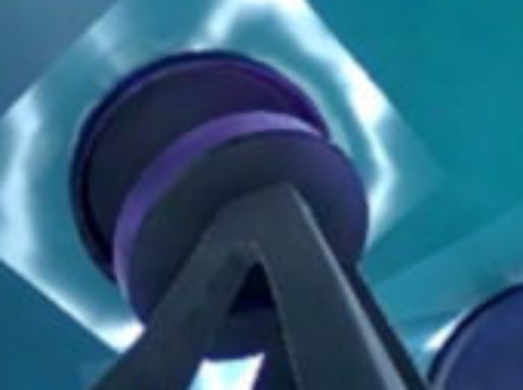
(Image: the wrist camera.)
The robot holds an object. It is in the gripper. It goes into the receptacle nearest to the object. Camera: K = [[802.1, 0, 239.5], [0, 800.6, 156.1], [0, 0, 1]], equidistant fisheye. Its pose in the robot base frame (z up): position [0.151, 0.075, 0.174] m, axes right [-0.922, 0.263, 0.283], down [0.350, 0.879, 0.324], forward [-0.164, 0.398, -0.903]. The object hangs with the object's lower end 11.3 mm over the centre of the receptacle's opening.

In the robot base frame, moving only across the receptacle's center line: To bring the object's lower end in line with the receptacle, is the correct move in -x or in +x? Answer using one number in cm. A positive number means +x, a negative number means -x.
0.10
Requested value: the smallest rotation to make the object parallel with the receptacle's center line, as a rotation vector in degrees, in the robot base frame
[8, 6, 0]
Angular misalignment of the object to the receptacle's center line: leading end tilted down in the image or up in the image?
Up
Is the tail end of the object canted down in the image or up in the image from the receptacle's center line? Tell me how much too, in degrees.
5 deg down
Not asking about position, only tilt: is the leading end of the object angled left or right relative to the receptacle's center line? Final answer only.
Left
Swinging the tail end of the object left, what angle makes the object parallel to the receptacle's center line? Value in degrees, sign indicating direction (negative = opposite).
8
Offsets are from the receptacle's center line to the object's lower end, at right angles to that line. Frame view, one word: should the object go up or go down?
up
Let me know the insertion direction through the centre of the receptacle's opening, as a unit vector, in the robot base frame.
[0.00, 0.00, -1.00]
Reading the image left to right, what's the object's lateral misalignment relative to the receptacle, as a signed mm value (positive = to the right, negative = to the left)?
+2.2 mm
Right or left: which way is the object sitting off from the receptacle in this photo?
right
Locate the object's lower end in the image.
[233, 228]
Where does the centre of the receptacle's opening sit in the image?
[210, 192]
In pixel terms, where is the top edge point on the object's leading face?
[238, 111]
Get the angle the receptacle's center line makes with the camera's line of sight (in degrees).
26
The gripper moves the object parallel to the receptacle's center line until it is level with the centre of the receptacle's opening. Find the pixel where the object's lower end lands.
[220, 208]
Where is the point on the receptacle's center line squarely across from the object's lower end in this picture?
[223, 212]
